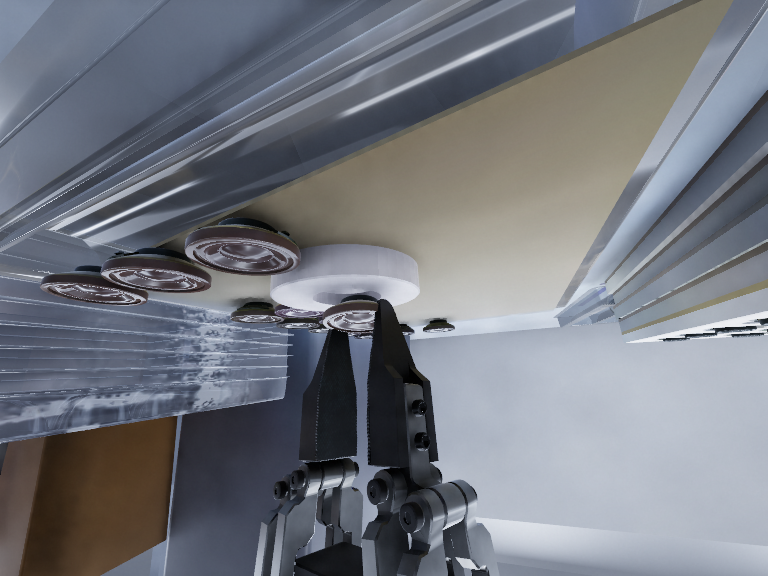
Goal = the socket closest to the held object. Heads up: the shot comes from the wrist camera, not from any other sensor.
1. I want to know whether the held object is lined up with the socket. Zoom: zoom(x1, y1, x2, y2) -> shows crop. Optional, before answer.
zoom(250, 240, 440, 430)
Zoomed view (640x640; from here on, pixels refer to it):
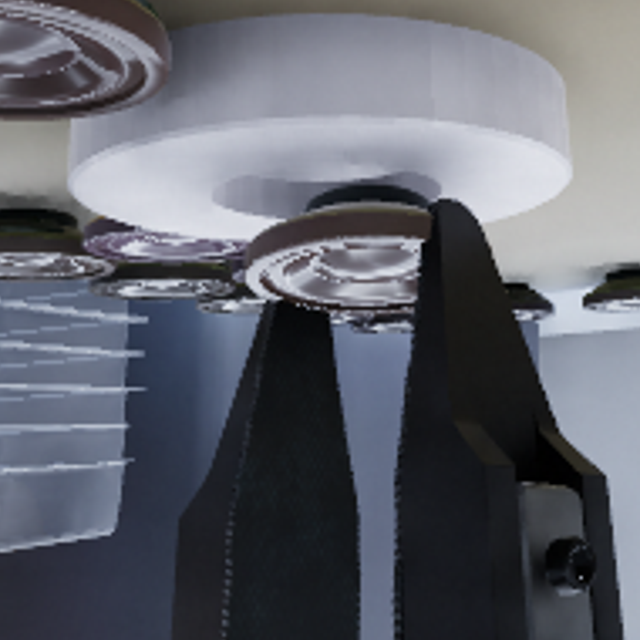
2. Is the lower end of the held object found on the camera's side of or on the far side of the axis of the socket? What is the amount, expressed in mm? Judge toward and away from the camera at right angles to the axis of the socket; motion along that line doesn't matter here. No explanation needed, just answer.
camera's side, 5.8 mm
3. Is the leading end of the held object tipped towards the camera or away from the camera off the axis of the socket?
away
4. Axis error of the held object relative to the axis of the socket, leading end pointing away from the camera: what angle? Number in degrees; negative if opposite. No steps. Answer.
9
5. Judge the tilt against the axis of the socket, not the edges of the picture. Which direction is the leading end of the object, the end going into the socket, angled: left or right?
right
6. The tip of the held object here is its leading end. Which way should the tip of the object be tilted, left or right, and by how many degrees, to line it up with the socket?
Left, 2 degrees
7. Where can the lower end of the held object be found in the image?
(369, 207)
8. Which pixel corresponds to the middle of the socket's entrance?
(328, 195)
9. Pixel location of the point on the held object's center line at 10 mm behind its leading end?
(369, 276)
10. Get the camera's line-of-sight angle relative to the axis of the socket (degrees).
76°
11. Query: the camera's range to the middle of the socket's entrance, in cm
14.5 cm
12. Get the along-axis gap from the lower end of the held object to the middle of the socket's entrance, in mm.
3.2 mm
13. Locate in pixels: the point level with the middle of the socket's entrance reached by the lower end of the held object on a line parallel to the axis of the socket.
(368, 184)
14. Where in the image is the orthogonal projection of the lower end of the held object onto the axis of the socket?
(328, 217)
